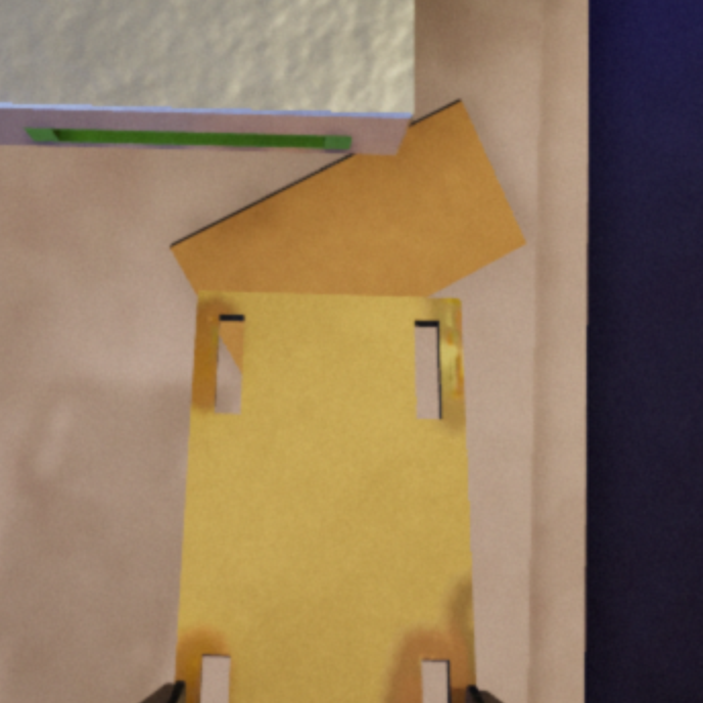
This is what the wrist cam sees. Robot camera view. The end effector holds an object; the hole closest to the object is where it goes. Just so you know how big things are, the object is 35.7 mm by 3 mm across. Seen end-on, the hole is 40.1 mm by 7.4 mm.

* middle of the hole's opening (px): (190, 138)
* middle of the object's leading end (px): (329, 298)
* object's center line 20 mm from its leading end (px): (327, 447)
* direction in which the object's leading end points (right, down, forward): [0.02, -0.88, 0.48]

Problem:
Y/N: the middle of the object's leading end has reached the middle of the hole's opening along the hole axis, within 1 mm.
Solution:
no
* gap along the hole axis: 24.2 mm
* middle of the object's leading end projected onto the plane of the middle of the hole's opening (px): (332, 125)
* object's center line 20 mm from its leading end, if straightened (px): (326, 450)

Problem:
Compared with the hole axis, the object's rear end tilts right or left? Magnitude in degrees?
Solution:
0°

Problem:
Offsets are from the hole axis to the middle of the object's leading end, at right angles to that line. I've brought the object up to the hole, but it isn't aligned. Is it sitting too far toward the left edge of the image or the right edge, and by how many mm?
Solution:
The right edge, 20.5 mm

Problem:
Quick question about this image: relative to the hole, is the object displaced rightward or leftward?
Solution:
It's displaced rightward.

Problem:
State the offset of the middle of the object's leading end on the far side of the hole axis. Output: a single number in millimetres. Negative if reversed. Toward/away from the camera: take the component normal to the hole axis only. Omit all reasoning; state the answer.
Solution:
-11.4

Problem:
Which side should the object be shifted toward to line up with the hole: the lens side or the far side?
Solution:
the far side

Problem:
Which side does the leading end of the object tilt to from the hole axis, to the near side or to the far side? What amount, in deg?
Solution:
12° to the far side

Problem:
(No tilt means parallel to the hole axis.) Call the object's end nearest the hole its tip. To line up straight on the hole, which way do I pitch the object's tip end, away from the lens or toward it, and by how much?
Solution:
Toward the lens, 12°
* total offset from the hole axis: 23.5 mm
